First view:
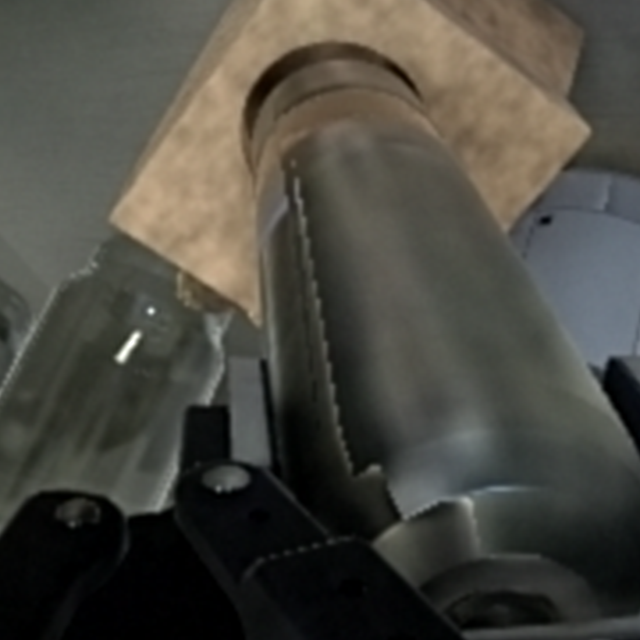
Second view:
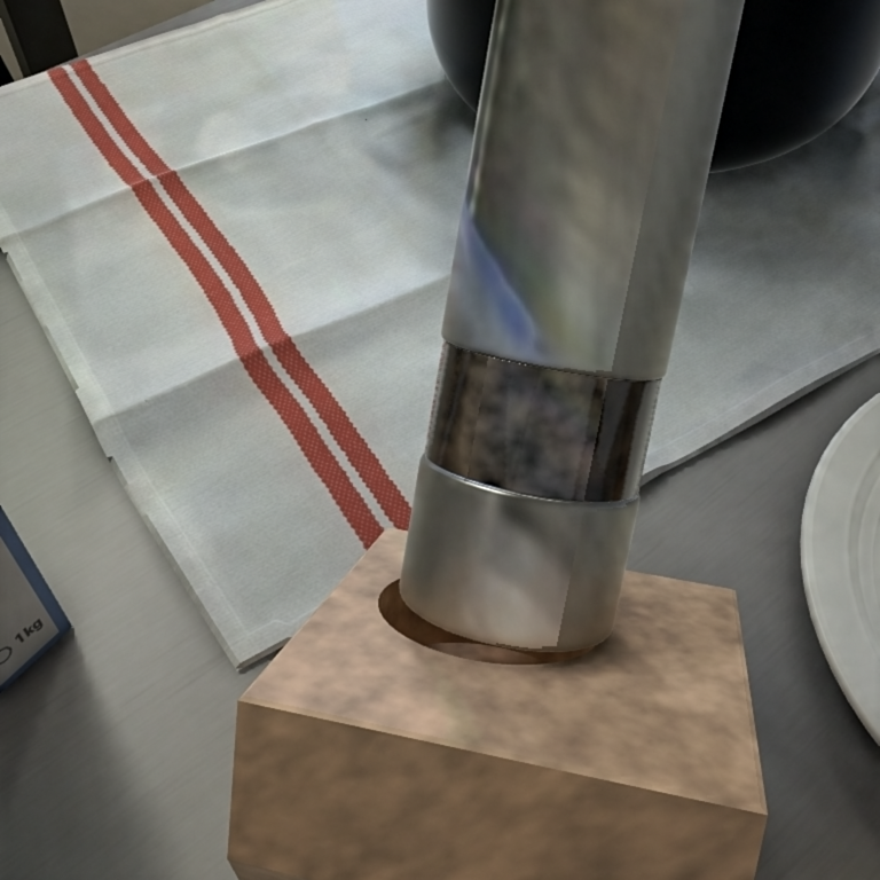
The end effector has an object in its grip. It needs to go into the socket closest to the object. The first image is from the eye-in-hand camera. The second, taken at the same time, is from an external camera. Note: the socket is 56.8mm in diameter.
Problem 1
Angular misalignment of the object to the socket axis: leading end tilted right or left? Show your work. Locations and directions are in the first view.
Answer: Leading end at [341, 145]
50 mm back along its center line: [359, 201]
If it were straight, that would be at [345, 207]
The difference has a component of 14.9 px right
At about 3.9 px/mm, that's 14.9 / 3.9 = 3.8 mm
Its back end leans asin(3.8 / 50) = 4° that way, so its leading end points left
Answer: Left

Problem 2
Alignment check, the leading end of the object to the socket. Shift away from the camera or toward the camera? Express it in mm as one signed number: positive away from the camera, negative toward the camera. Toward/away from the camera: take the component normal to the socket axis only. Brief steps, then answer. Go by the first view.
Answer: The first view: leading end at [341, 145], socket at [334, 133]
The second view: leading end at [504, 608], socket at [490, 611]
Let g be the gap along the axis, d the offset away from the first view's camera, and s the offset to the right in the first view
s ≈ 1.9 mm
In the first view it looks 3.9 mm out along the axis: 0.3 g + 0.95 d - 0.01 s = 3.9
In the second view it looks 1.2 mm out along the axis: 0.92 g - 0.33 d + 0.22 s = 1.2
Solving: g = 2.1 mm, d = 3.5 mm
Answer: -3.5

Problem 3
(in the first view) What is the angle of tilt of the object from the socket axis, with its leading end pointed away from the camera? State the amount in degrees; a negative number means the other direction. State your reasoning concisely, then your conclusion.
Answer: If it were straight, the object would be seen about 18° from end-on
It's seen about 17° from end-on
Its back end leans 18 - 17 = 1° toward the camera, so its leading end points away from the camera
Answer: 1
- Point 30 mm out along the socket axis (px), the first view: [335, 166]
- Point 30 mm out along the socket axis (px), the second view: [505, 499]
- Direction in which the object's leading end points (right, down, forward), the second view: [-0.16, 0.97, 0.19]
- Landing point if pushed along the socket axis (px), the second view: [503, 616]
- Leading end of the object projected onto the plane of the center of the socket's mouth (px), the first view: [341, 143]
